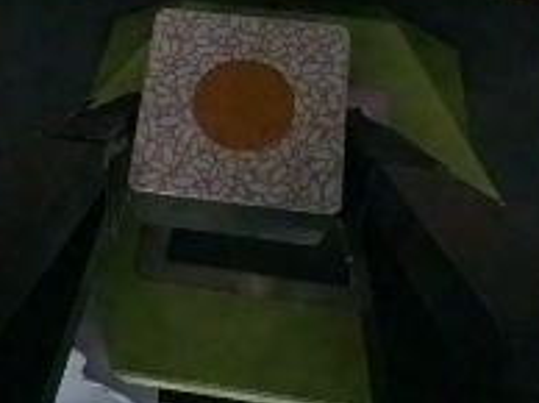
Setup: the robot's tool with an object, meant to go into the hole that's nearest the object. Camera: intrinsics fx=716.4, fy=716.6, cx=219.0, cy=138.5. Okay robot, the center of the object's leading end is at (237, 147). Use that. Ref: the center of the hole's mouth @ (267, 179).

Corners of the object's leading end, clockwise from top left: (161, 58), (331, 76), (321, 246), (135, 224)
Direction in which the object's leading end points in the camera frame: [-0.03, 0.38, 0.92]
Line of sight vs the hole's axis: 20°
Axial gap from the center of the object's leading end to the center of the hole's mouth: 8 mm
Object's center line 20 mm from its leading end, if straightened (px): (236, 103)
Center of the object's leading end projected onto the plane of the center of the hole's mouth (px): (238, 162)
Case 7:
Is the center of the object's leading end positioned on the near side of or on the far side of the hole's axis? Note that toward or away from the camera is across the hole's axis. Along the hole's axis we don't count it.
Far side
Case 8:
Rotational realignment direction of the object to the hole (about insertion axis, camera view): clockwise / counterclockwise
clockwise
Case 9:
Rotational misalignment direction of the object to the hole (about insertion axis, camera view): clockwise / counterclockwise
counterclockwise
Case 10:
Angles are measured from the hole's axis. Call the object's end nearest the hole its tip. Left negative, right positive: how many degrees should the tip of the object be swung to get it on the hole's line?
4°
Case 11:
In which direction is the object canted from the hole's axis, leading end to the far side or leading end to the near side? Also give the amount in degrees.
Far side, 1°
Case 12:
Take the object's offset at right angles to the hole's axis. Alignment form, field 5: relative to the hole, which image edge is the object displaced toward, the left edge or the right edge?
Left edge
